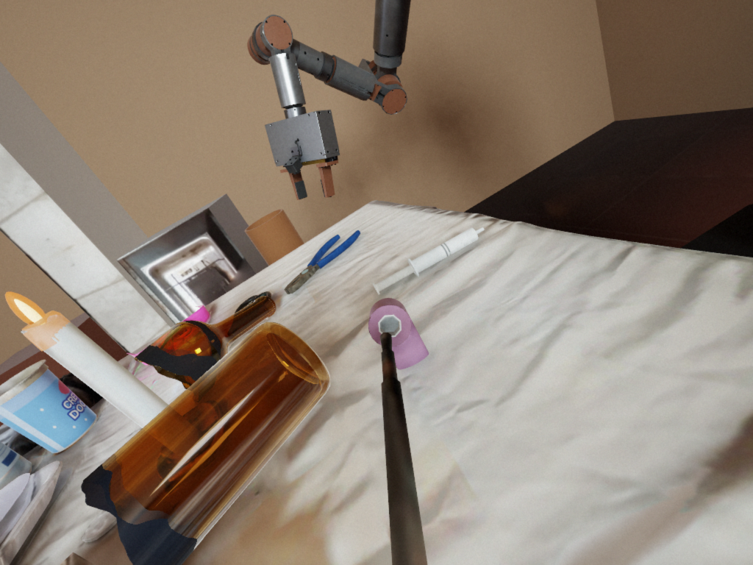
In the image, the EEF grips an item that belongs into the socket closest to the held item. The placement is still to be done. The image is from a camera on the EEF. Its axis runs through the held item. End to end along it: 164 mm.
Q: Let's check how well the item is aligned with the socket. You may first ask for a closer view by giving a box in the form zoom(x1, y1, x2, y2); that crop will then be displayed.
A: zoom(340, 290, 440, 390)
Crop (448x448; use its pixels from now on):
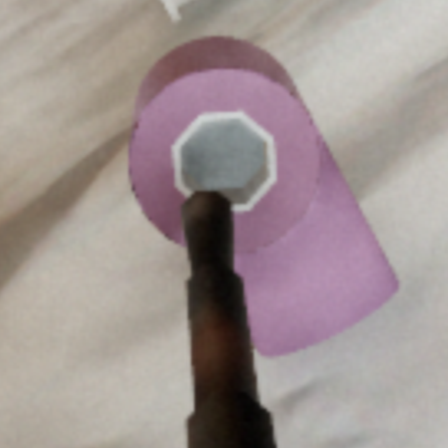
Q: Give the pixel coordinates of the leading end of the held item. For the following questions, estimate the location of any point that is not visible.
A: (206, 210)
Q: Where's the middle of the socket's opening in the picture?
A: (224, 162)
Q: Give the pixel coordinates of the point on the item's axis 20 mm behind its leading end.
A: (214, 290)
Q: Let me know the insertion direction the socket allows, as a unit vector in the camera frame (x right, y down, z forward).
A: [0.00, -0.10, 1.00]
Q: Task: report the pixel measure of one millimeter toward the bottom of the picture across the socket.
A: 7.0
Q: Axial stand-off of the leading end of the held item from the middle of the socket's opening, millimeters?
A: Unclear from nearly end-on: probably 5 to 28 mm. A side view would help.
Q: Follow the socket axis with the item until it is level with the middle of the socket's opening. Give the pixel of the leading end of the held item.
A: (202, 165)
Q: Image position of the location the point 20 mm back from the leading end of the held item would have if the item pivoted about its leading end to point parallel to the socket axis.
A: (210, 254)
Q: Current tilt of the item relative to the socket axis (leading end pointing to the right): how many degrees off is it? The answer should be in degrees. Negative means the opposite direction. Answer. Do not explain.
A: -1
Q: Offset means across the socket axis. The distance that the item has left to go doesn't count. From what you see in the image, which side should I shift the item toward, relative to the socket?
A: The right
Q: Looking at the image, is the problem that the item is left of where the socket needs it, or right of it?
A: It's left of it.
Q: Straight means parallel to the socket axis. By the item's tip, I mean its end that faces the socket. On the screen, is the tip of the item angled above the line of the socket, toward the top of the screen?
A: Yes
